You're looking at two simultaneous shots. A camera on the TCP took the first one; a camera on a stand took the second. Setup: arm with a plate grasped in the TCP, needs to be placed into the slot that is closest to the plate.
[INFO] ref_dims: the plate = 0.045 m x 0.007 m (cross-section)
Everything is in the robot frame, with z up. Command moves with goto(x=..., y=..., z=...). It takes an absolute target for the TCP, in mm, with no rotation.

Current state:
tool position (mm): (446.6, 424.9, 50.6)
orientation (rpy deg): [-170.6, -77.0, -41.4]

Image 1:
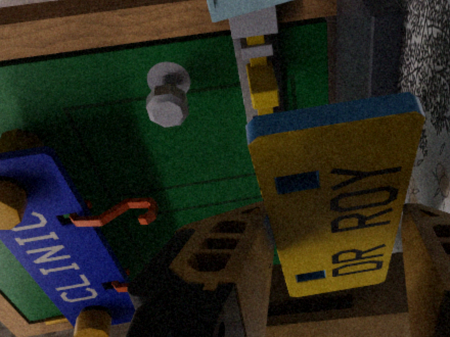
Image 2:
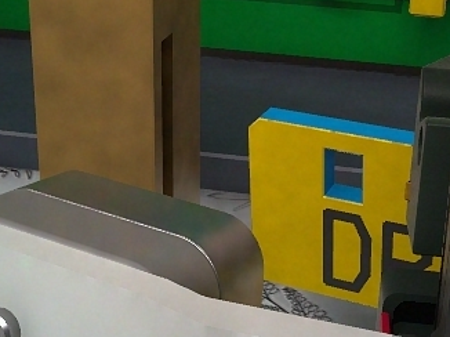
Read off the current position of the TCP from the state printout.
(446.6, 424.9, 50.6)
